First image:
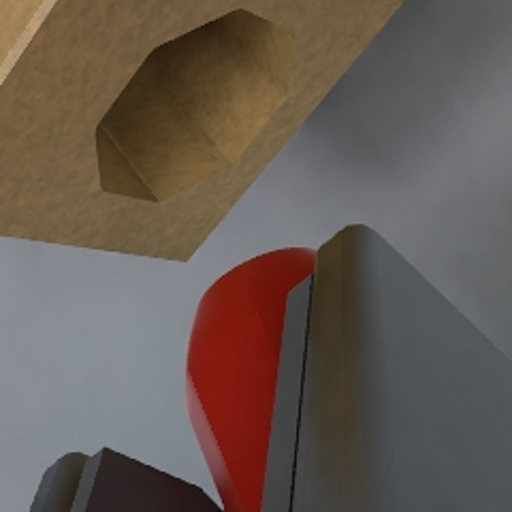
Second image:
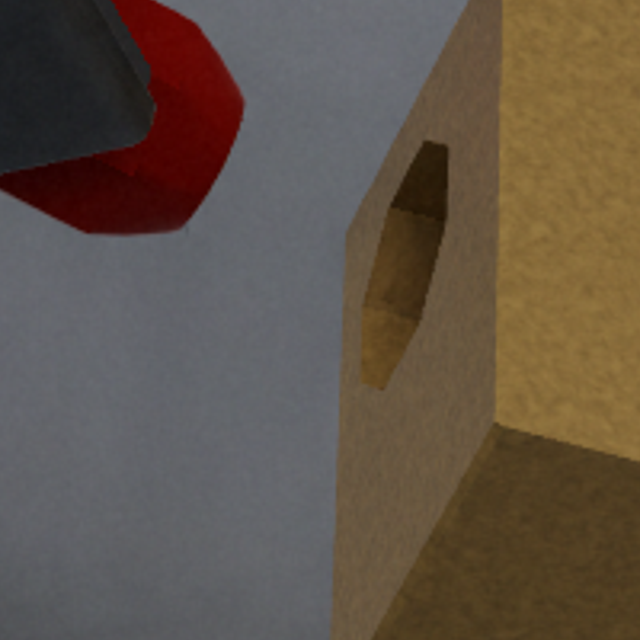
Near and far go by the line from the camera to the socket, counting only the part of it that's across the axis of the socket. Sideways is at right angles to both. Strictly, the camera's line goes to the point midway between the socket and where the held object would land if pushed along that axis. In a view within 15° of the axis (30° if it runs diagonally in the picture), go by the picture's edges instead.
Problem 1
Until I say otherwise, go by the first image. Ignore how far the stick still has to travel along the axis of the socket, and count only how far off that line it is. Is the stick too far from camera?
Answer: Yes
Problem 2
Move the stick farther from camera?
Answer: No
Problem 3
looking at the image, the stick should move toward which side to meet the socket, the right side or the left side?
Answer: the right side
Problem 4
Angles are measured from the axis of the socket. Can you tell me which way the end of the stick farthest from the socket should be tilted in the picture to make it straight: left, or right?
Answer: Right
